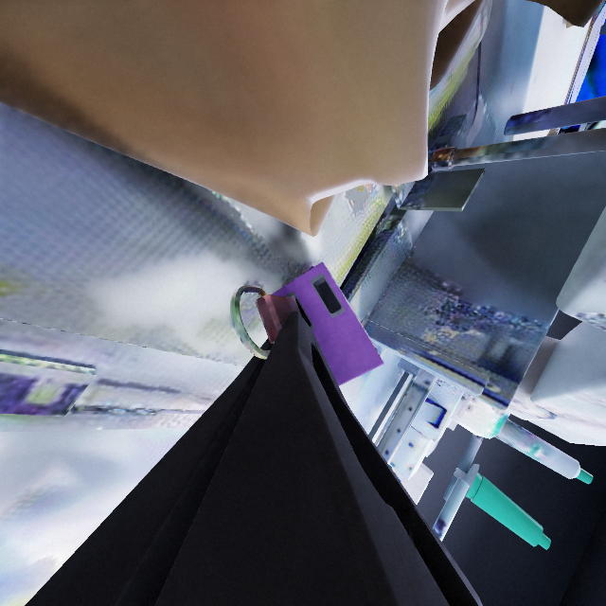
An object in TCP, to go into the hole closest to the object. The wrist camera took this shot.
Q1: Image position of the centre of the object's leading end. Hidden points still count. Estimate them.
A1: (296, 314)

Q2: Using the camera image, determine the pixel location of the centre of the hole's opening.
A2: (298, 313)

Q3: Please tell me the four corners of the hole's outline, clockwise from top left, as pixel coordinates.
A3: (284, 301), (294, 294), (312, 325), (301, 331)

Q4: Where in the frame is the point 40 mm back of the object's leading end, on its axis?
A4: (249, 322)

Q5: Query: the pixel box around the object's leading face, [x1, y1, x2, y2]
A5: [285, 296, 307, 332]

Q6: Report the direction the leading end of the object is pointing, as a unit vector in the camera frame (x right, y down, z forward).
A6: [0.29, 0.00, 0.96]

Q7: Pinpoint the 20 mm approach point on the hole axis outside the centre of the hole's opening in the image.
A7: (284, 316)

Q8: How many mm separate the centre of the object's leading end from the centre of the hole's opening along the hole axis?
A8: Unclear when looking along the axis: probably 0 to 11 mm. A side view would settle it.

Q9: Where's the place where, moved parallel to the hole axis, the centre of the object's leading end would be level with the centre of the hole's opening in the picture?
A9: (297, 314)

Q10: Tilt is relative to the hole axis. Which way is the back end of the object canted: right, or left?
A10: It's canted left.

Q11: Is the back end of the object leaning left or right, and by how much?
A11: Left, 4°

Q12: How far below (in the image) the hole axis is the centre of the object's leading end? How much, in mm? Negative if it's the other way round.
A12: +0.5

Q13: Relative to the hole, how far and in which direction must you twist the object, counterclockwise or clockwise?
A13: Twist it 8° counterclockwise.

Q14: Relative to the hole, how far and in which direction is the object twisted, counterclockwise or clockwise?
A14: It's twisted 8° clockwise.

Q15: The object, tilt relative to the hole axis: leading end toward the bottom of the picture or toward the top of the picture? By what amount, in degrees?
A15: down, 1°
